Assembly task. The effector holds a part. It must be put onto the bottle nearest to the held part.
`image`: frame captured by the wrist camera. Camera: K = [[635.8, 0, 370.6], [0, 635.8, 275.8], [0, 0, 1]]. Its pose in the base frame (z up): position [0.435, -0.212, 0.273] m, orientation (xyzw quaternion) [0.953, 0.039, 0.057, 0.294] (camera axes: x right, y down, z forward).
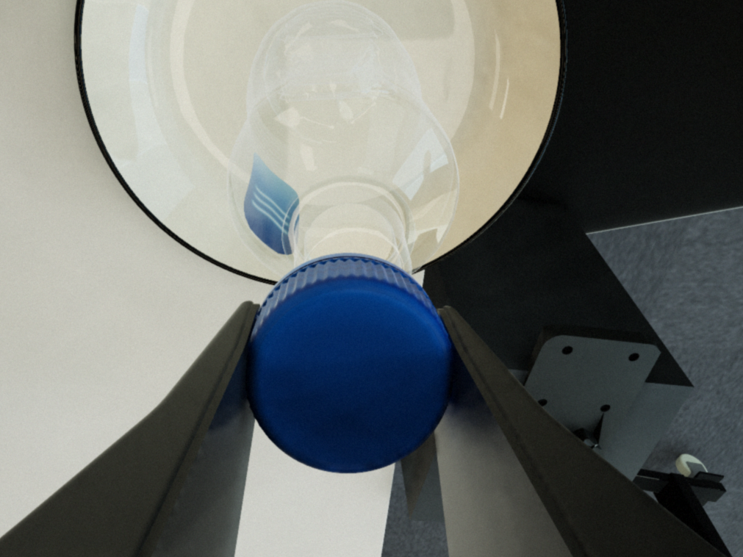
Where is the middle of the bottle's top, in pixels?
[353, 274]
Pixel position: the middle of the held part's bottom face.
[347, 344]
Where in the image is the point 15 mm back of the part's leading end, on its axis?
[350, 378]
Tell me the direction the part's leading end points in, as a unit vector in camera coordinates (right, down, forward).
[-0.07, -0.24, 0.97]
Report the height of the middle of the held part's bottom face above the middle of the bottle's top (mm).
34.9 mm
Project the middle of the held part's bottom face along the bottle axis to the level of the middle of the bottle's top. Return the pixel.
[338, 238]
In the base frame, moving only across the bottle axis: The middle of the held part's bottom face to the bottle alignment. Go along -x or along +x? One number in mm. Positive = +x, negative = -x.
4.1
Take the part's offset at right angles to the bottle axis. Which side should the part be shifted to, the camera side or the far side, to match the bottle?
The far side, 9.9 mm.
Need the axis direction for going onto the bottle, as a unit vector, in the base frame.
[0.00, 0.00, -1.00]
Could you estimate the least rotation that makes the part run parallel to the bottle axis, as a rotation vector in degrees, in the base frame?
[21, 3, 0]
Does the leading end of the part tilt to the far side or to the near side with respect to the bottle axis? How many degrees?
far side, 21 degrees
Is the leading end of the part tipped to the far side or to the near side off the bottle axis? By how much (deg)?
far side, 21 degrees
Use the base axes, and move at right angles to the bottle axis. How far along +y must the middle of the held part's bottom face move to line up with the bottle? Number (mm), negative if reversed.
-9.3
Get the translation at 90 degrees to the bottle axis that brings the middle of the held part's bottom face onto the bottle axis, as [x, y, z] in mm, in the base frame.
[4.1, -9.3, 0.0]
